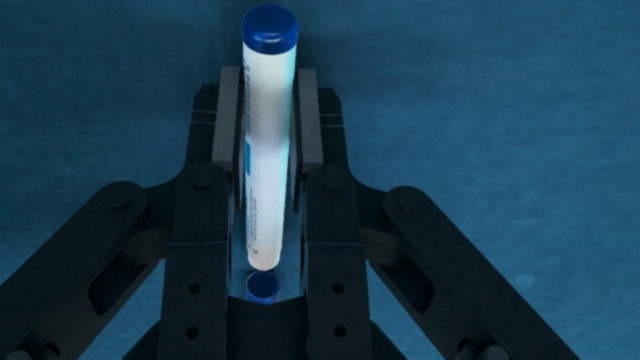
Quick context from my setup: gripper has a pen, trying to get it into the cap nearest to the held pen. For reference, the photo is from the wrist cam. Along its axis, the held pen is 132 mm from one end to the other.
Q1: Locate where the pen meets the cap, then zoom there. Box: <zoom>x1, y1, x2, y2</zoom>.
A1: <zoom>220, 190, 330, 300</zoom>
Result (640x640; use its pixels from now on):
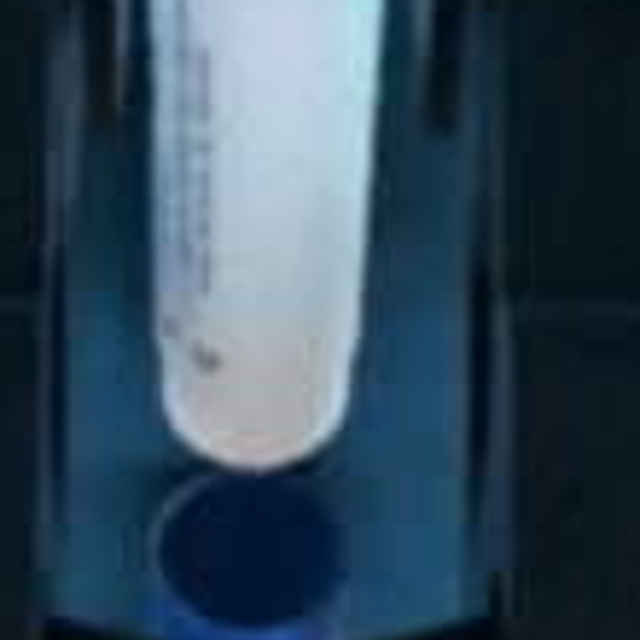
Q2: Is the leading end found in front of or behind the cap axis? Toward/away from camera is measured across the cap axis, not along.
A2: behind
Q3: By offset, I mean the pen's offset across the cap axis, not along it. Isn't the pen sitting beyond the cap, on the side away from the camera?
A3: Yes
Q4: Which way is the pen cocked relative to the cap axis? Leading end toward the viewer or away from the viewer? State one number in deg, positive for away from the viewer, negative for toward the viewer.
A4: 6
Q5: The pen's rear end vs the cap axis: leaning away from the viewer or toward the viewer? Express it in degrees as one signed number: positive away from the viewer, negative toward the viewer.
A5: -6
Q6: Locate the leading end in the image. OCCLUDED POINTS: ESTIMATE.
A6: [253, 467]
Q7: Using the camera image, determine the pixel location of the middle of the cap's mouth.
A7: [249, 549]
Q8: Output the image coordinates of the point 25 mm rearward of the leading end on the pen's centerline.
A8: [258, 290]
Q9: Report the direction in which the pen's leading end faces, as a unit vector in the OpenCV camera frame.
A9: [-0.09, 0.61, 0.79]
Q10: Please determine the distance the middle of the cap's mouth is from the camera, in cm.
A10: 25.9 cm
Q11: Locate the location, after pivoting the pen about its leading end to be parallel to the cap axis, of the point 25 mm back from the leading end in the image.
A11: [260, 259]
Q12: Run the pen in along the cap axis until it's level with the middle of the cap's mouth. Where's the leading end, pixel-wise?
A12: [251, 523]
